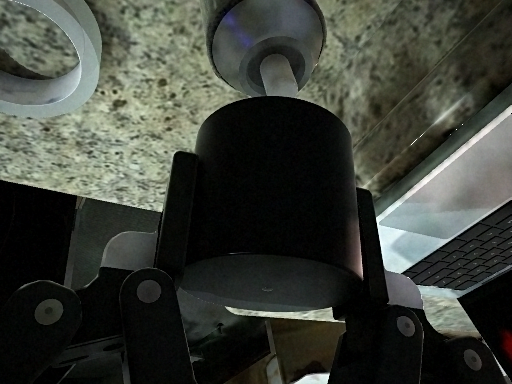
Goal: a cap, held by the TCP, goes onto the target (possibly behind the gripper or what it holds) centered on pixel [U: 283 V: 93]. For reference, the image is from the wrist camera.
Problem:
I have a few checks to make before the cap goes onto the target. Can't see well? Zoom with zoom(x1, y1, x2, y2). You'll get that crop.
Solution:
zoom(130, 10, 410, 290)
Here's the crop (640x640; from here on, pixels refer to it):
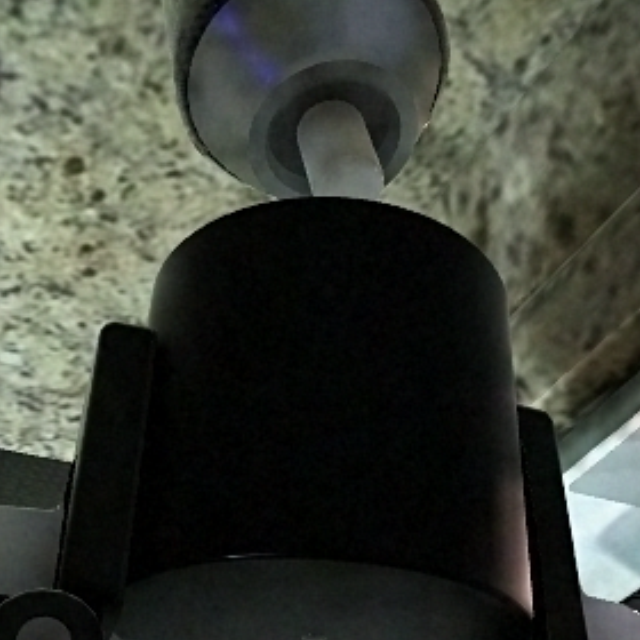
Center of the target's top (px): (349, 190)
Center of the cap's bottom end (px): (328, 321)
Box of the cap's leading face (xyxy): [152, 195, 508, 411]
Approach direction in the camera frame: [-0.16, -0.77, 0.62]
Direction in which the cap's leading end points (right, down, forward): [0.06, -0.86, 0.51]
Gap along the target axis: 27.0 mm
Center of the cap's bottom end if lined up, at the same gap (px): (387, 305)
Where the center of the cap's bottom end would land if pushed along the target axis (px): (296, 205)
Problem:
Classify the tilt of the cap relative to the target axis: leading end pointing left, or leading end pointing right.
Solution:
Right
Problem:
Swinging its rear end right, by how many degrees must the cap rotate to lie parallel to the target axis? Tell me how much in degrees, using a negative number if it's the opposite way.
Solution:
+14.5
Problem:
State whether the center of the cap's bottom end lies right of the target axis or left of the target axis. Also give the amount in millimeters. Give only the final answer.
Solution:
Left, 9.0 mm
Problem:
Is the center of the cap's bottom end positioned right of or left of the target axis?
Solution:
Left
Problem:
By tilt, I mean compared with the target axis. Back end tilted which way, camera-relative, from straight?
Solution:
Away from the camera.
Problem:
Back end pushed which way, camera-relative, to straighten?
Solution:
Toward the camera.
